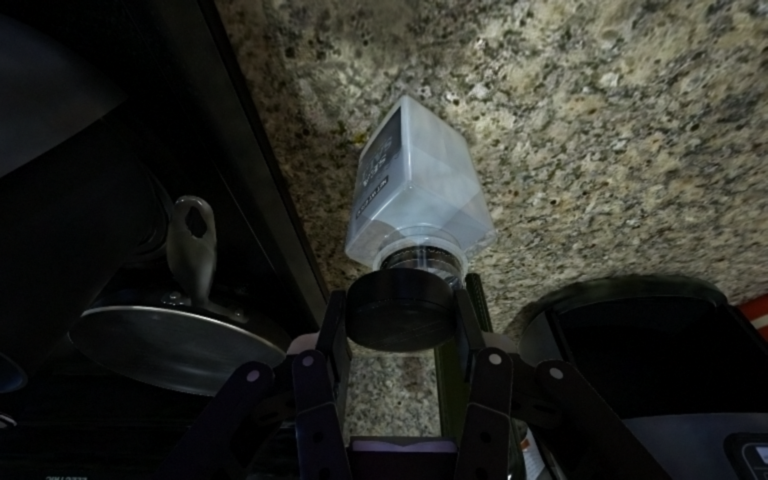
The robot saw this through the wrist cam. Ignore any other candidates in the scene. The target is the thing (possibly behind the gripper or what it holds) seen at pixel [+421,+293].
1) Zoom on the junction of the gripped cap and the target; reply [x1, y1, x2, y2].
[300, 180, 510, 390]
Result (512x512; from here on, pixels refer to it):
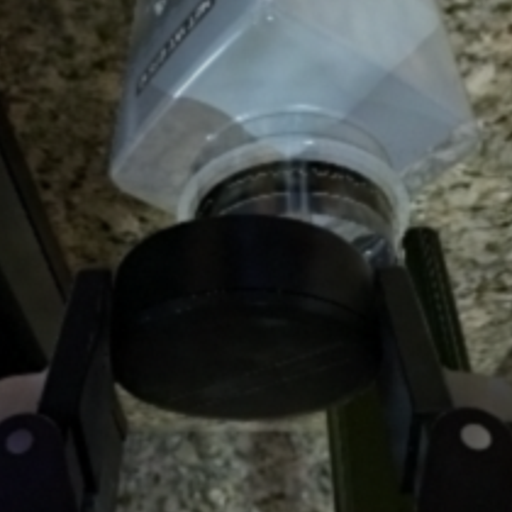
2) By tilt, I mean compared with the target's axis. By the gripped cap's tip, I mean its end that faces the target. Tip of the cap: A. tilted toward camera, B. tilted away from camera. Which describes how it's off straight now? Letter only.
A
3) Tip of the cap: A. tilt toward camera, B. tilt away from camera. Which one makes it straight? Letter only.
B
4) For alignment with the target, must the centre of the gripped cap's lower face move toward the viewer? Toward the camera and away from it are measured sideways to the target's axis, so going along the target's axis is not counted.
no
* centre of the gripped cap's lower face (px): (243, 286)
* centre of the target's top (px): (295, 277)
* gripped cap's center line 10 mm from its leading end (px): (243, 329)
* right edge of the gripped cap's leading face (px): (372, 282)
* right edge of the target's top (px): (406, 274)
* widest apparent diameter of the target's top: 218 px
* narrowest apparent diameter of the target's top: 123 px
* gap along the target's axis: 7 mm
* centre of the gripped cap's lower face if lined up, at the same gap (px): (297, 302)
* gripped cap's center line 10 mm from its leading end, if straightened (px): (243, 327)
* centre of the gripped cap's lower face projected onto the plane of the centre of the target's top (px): (242, 260)
